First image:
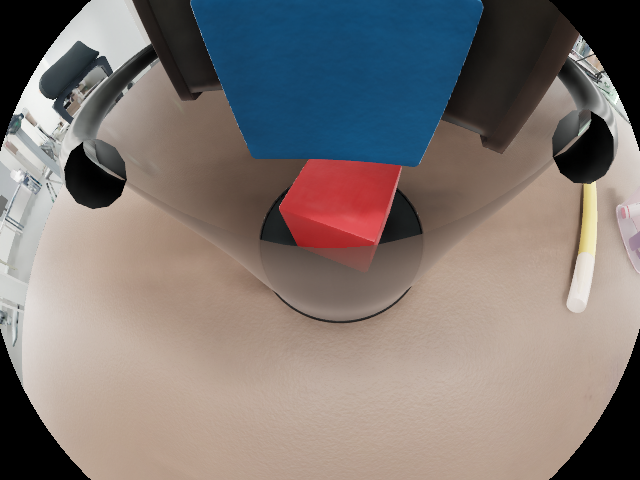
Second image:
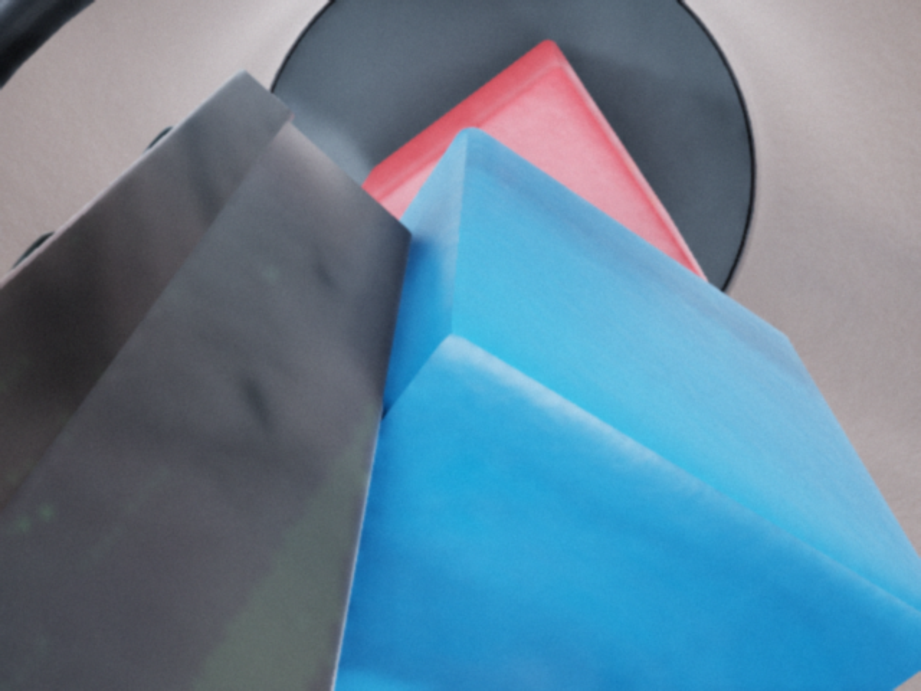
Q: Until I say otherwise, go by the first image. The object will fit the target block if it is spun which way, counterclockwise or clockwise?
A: clockwise
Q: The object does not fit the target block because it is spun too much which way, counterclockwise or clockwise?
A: counterclockwise
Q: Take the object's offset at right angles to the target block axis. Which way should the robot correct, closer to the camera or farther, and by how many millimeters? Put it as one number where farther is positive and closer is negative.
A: +0.6 mm
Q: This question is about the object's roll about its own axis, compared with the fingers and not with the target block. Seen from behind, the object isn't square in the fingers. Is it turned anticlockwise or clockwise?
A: anticlockwise
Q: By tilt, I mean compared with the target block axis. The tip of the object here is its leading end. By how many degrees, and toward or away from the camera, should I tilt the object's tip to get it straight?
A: 4.2 degrees, toward the camera.
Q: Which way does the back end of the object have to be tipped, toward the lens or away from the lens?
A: Away from the lens
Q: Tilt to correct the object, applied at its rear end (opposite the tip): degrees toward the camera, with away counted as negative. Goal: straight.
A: -4.2°
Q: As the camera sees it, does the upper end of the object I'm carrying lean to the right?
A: Yes
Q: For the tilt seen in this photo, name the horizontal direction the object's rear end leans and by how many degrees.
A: Right, 3.9°
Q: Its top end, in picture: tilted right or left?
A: right
